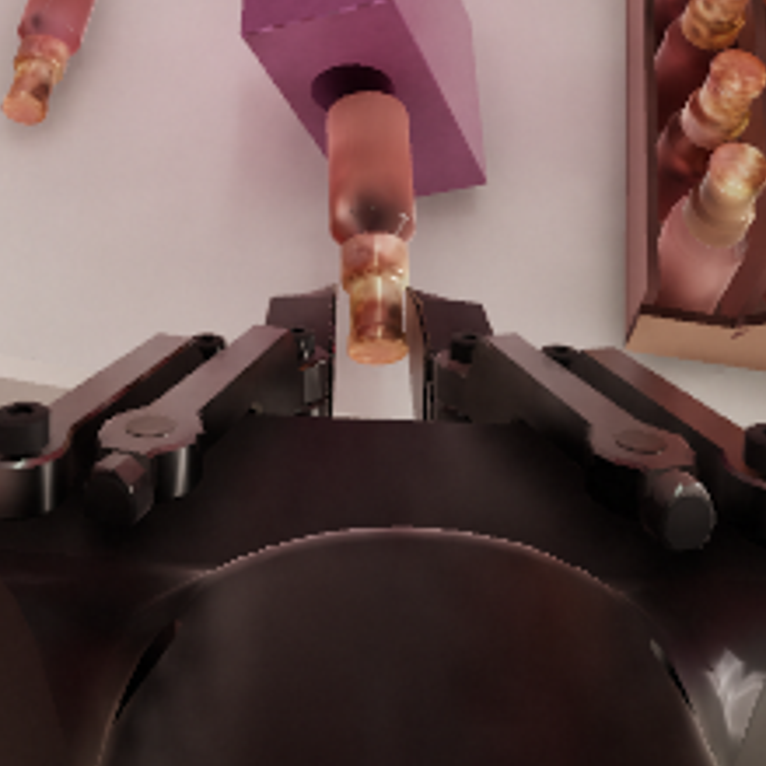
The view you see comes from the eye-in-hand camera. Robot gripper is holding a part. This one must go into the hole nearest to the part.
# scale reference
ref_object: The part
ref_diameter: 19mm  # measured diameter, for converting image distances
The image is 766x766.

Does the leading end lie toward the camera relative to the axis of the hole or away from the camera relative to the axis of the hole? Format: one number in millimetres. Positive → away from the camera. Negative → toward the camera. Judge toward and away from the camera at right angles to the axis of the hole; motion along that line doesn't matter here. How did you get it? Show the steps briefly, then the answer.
Leading end at x=367, y=111, hole at x=352, y=90
Gap along the axis ≈ 5.0 mm
Pushed straight in, it lands at x=366, y=94
Its miss has a component of 4.0 px away from the camera
Scale that way ≈ 2.55 px/mm
Offset = 4.0 / 2.55 = 1.6 mm
Final answer: 1.6

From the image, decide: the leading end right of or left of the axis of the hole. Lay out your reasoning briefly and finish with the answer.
Leading end at x=367, y=111, hole at x=352, y=90
Gap along the axis ≈ 5.0 mm
Pushed straight in, it lands at x=366, y=94
Its miss has a component of 14.5 px right
Scale that way ≈ 4.22 px/mm
Offset = 14.5 / 4.22 = 3.4 mm
Final answer: Right

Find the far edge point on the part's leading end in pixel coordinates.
x=367, y=133

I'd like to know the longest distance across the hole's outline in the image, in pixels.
84 px

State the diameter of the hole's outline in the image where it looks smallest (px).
51 px

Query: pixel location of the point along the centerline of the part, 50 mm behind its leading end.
x=376, y=311

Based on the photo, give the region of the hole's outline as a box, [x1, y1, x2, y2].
[310, 64, 394, 115]

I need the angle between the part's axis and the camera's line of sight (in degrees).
55°

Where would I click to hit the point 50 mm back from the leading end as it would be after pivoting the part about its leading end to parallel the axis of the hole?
x=370, y=310

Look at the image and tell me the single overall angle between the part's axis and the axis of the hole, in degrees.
1°
